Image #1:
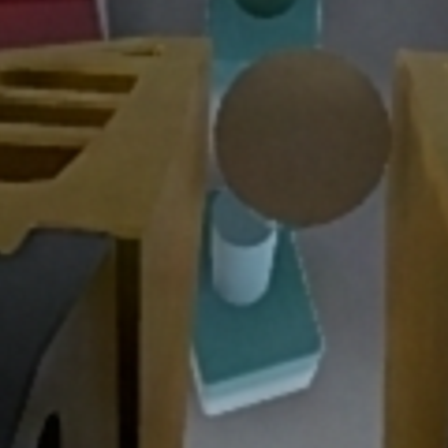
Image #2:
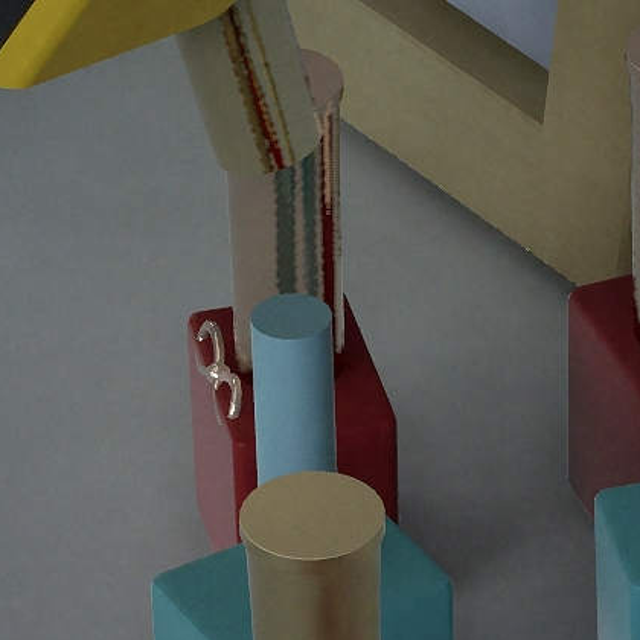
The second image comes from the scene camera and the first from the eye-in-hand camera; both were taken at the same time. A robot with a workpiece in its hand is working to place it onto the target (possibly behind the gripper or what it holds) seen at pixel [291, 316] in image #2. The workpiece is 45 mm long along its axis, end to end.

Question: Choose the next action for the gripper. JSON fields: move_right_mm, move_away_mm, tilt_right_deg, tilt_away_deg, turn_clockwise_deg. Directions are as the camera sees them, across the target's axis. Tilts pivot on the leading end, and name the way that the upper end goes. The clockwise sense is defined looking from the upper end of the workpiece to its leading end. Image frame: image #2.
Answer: {"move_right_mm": 1.8, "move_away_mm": 5.2, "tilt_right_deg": 13, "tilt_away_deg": 1, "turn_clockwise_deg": 0}
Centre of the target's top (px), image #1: (245, 214)
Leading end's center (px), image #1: (289, 176)
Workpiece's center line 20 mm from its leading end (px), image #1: (294, 161)
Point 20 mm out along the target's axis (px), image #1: (248, 170)
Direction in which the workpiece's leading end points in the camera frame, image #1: [-0.01, 0.27, 0.96]
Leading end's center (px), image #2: (268, 141)
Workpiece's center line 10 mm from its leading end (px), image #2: (245, 67)
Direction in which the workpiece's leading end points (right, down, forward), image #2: [0.26, 0.77, 0.59]
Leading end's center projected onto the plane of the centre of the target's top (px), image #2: (276, 343)
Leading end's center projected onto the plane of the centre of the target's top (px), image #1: (279, 235)
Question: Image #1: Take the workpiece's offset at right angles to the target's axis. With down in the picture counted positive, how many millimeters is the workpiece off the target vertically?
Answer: 3 mm
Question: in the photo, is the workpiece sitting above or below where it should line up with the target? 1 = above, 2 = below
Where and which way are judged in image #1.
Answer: 2
